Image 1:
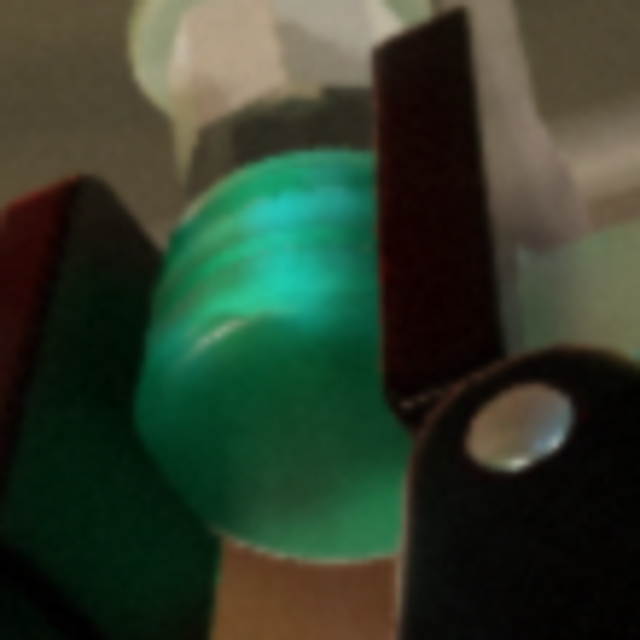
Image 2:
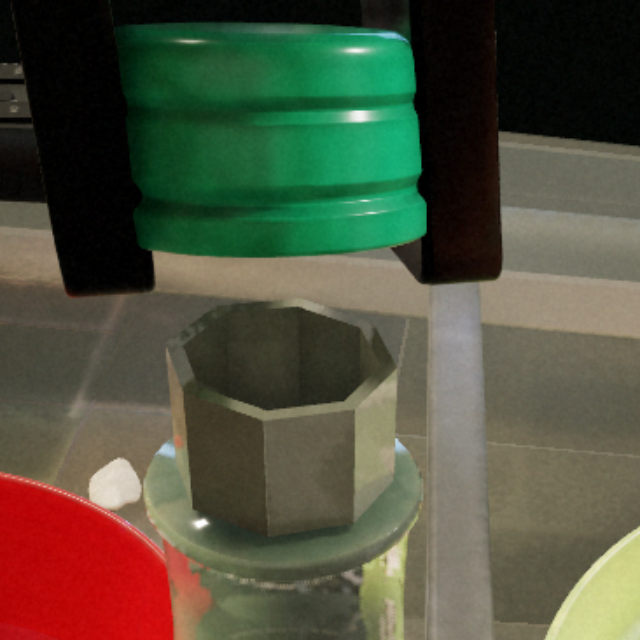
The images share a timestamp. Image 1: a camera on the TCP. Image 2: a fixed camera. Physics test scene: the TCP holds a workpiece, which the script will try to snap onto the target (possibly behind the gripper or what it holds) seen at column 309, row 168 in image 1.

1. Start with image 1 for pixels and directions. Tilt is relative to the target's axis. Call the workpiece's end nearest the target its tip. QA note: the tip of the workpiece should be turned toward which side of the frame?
Left

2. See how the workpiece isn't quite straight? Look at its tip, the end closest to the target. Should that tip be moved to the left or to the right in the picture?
Left

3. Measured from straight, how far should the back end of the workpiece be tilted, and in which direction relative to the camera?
19°, away from the camera
